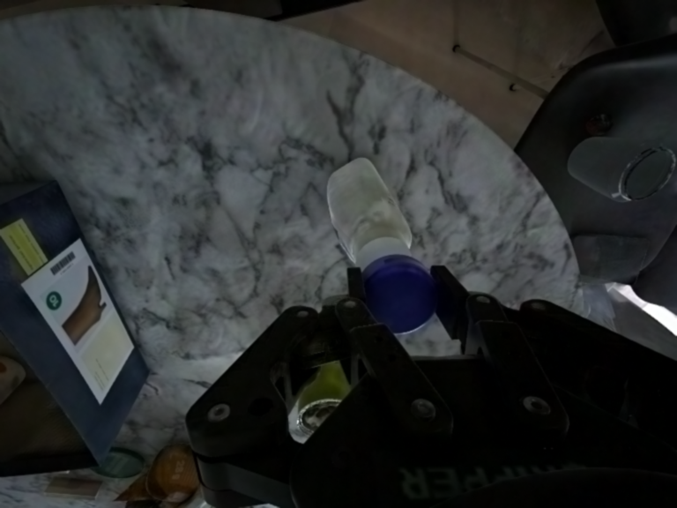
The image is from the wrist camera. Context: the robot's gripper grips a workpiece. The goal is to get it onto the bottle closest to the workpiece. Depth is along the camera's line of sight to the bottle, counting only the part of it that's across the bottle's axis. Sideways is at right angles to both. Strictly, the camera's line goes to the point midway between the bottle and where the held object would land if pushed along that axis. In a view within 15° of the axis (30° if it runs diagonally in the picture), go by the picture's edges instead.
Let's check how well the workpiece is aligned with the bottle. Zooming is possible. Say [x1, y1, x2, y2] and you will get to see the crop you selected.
[290, 190, 460, 360]
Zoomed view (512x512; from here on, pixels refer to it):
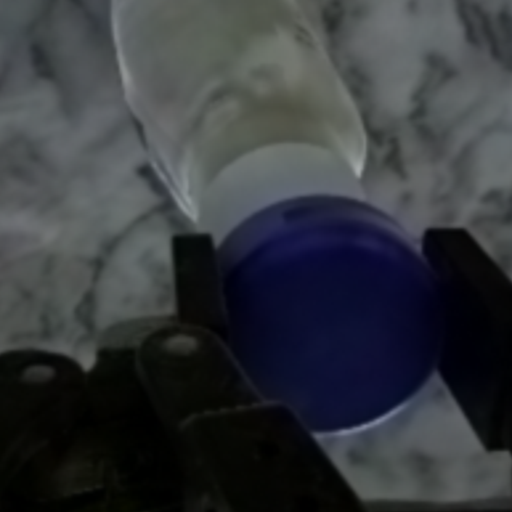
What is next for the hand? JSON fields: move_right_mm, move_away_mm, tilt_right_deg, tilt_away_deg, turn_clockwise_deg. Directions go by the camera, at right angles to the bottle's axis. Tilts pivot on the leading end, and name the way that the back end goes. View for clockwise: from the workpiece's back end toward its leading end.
{"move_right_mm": -0.3, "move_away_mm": 5.6, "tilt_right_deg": 0, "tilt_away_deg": 10, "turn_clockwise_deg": 0}
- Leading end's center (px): [311, 293]
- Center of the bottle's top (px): [281, 216]
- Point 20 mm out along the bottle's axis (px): [301, 270]
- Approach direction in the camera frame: [-0.07, -0.51, 0.86]
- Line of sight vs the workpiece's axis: 29°
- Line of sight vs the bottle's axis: 34°
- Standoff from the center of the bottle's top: 34.6 mm
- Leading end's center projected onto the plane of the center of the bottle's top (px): [275, 196]
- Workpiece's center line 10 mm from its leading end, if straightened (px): [324, 328]
